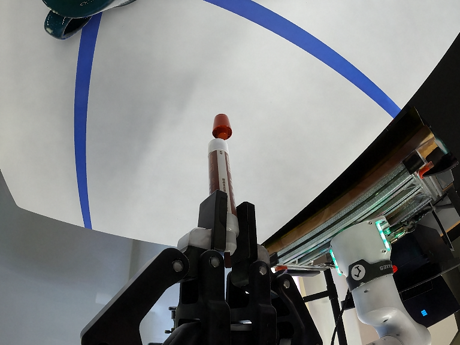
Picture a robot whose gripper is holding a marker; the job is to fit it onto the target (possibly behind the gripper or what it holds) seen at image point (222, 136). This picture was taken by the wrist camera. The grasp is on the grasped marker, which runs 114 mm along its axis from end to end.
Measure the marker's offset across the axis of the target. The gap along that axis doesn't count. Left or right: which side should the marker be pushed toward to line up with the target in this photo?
right

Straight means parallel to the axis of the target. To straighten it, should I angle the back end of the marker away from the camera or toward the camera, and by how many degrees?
Away from the camera, 6 degrees

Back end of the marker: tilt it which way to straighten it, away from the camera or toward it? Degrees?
Away from the camera, 6°

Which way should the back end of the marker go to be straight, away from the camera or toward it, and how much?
Away from the camera, 6 degrees.
